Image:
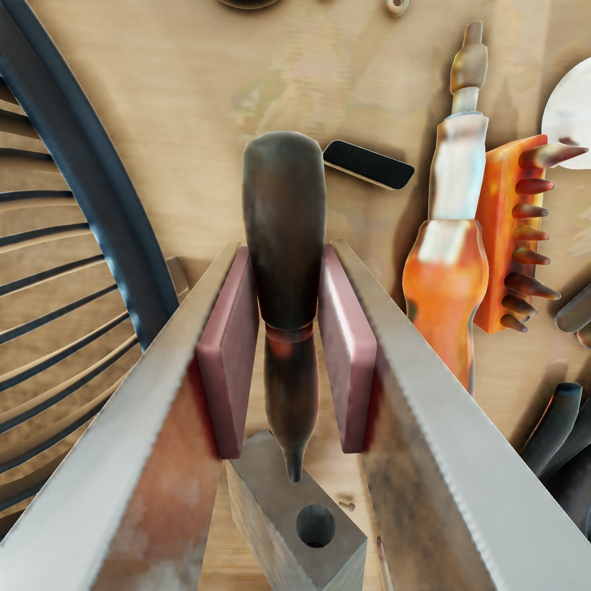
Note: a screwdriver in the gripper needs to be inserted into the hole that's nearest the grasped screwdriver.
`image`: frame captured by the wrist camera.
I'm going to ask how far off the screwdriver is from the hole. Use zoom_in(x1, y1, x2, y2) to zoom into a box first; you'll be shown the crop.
zoom_in(200, 361, 430, 591)
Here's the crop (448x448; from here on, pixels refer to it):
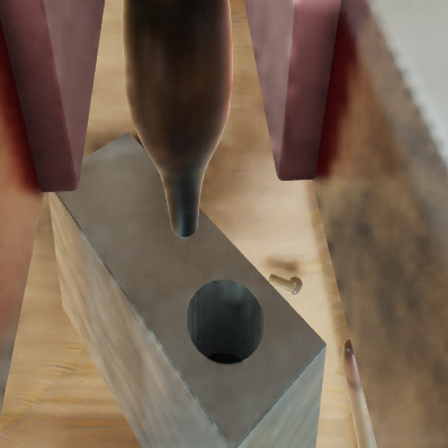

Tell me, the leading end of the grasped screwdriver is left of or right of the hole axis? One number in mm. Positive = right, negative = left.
-7.3

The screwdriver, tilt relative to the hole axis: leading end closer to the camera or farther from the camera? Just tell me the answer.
Farther

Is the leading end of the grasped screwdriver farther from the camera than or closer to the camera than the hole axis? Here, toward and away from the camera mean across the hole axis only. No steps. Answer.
Farther

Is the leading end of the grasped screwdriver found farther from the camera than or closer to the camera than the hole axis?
Farther

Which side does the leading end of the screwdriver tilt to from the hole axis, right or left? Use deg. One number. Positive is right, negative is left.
+1
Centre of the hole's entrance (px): (225, 319)
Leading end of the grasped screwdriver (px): (184, 228)
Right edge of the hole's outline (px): (263, 320)
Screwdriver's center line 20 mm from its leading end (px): (181, 143)
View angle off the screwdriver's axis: 36°
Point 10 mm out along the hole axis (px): (225, 281)
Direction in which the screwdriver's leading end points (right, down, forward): [0.02, 0.93, 0.36]
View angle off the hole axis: 32°
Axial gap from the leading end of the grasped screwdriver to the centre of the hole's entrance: 19.6 mm
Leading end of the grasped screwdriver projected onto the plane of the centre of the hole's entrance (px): (185, 304)
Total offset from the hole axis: 7.7 mm
